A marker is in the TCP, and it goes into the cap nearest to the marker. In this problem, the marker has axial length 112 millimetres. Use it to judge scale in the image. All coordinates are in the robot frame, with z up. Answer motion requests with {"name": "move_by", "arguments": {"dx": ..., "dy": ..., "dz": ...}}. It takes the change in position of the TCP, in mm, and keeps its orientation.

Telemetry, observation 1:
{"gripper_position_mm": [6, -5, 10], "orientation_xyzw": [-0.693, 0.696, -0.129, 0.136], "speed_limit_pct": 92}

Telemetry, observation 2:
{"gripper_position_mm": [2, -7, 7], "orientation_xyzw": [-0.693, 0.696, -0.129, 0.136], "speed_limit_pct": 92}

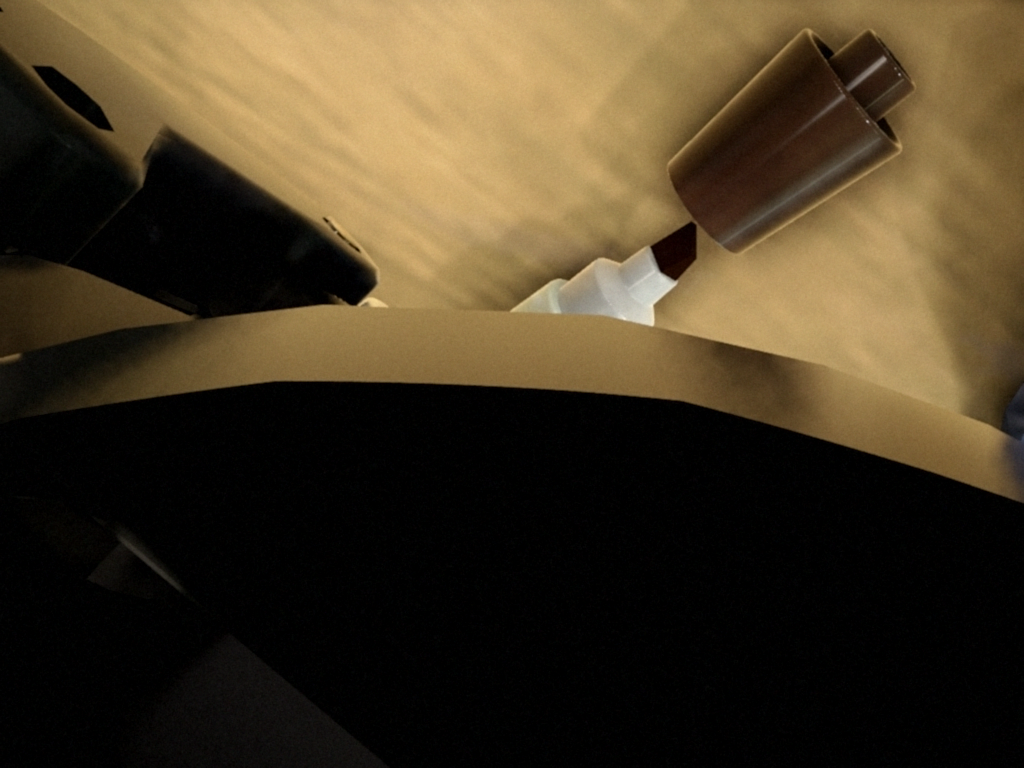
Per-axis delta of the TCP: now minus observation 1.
[-4, -2, -3]
